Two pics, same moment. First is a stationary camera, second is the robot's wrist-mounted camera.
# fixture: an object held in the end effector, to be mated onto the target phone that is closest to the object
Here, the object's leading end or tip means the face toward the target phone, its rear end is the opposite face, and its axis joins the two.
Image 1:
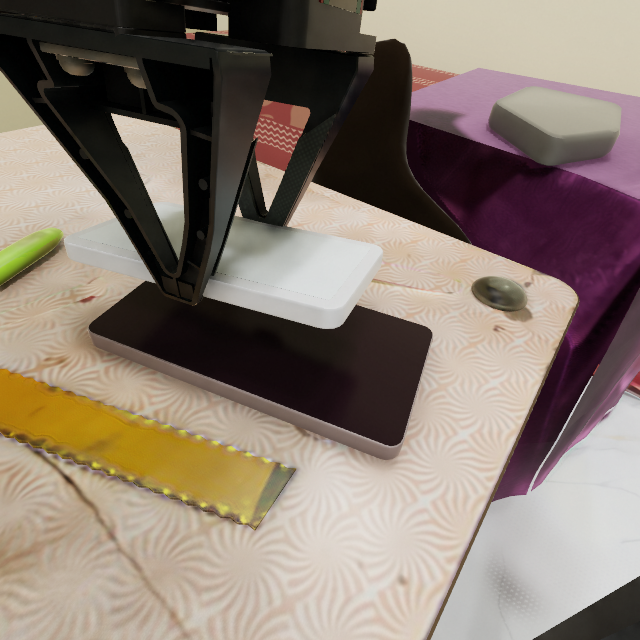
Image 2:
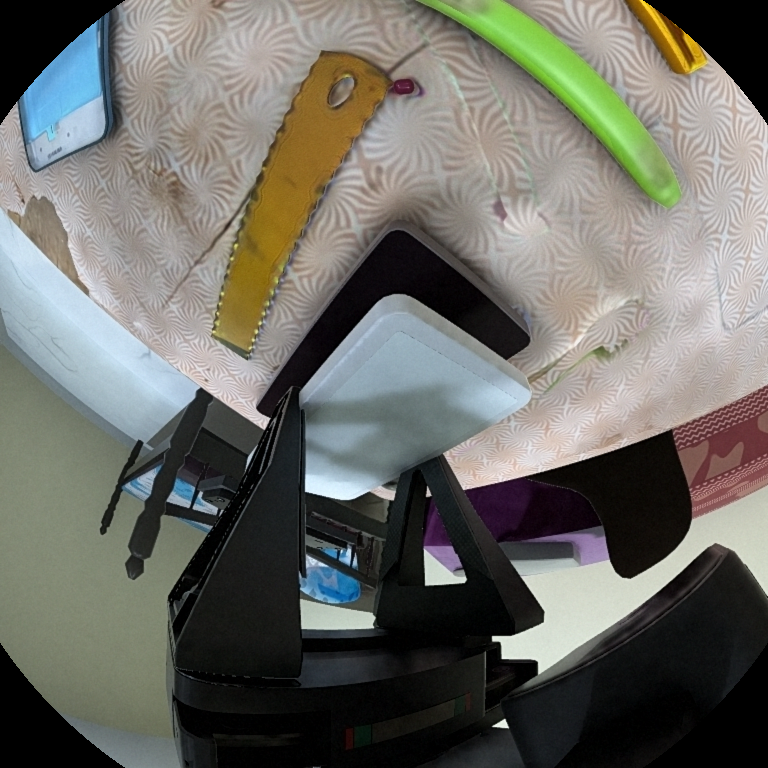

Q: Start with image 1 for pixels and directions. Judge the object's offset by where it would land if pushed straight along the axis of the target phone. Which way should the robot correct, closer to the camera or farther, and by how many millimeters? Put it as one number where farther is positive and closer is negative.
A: -3.2 mm
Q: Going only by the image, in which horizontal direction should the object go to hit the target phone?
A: Rightward
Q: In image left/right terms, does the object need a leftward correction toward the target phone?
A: No
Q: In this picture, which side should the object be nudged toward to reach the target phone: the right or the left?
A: It should be nudged toward the right.
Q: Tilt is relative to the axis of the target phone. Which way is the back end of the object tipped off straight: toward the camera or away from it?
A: The back end is tipped away from the camera.
